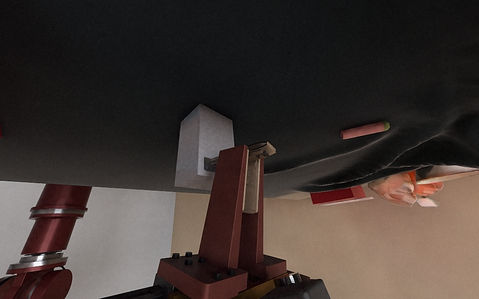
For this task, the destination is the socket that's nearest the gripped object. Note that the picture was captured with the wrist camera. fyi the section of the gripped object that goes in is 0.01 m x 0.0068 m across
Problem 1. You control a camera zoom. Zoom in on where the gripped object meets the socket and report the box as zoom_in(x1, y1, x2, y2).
zoom_in(160, 120, 260, 220)
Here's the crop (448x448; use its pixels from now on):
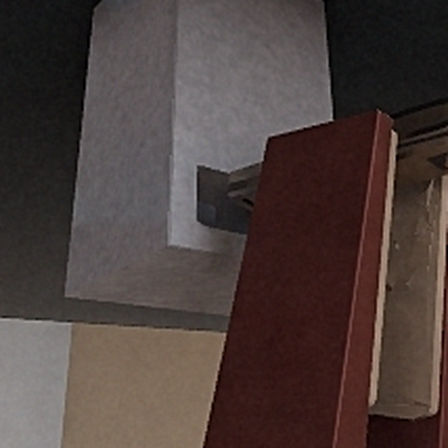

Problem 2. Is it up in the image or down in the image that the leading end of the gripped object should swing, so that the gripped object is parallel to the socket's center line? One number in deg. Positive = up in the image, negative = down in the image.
-9

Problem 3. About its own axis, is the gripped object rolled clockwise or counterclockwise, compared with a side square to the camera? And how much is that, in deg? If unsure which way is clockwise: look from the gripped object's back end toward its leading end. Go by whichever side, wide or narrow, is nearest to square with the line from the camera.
Clockwise, 34°

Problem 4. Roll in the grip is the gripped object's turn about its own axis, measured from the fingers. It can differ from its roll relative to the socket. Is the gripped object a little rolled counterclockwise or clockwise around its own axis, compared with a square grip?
Clockwise

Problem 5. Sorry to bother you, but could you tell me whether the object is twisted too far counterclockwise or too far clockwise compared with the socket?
Clockwise

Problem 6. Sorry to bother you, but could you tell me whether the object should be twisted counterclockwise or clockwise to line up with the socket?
Counterclockwise

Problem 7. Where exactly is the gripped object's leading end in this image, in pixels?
[244, 195]

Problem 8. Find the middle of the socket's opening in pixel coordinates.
[230, 201]

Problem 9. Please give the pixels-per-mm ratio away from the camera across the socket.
3.9

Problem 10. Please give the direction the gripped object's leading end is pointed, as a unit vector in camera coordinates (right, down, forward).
[-0.77, 0.23, 0.59]

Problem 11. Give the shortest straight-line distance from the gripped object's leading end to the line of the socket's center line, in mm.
0.2 mm

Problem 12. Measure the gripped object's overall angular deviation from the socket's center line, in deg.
9°
